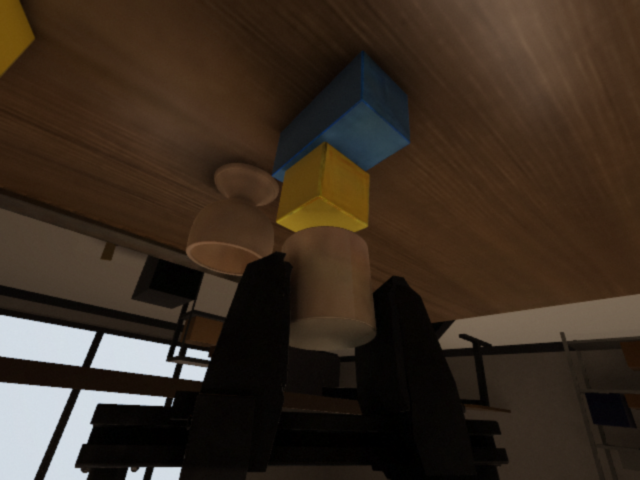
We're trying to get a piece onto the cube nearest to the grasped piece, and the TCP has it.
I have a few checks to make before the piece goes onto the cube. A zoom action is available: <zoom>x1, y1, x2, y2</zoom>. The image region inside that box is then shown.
<zoom>220, 90, 580, 450</zoom>
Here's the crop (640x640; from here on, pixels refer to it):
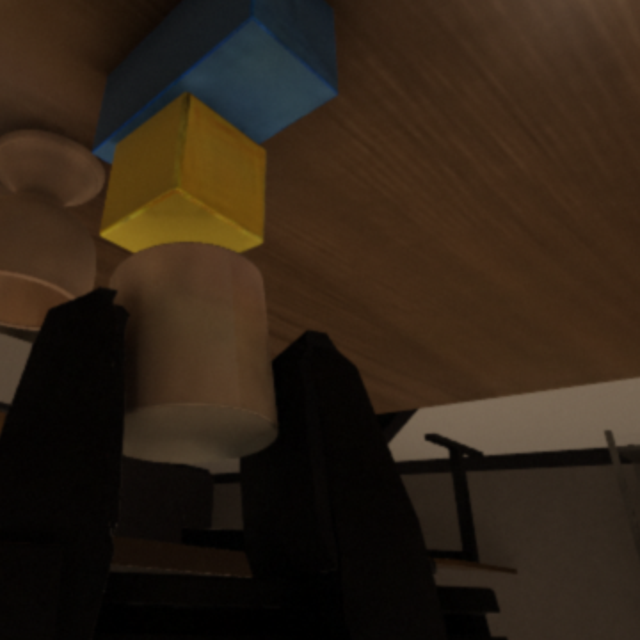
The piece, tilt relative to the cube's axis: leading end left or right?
left
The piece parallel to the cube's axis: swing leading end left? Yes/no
no
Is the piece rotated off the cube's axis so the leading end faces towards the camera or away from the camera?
away
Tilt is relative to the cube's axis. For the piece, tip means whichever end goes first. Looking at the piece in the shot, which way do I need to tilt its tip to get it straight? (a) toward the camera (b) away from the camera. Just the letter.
a
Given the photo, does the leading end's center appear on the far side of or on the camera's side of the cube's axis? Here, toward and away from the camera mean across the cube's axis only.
camera's side
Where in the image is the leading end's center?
[186, 287]
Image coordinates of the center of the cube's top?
[180, 239]
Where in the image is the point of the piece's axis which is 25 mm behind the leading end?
[187, 410]
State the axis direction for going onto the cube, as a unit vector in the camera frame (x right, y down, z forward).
[0.09, -0.88, 0.47]
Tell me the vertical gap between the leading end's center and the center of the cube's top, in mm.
21.0 mm
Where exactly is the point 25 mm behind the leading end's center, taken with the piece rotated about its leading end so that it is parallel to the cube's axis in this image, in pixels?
[174, 414]
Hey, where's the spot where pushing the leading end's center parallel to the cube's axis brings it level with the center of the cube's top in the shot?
[194, 199]
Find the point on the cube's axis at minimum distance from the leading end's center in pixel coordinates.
[172, 319]
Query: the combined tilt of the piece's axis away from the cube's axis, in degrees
9 degrees
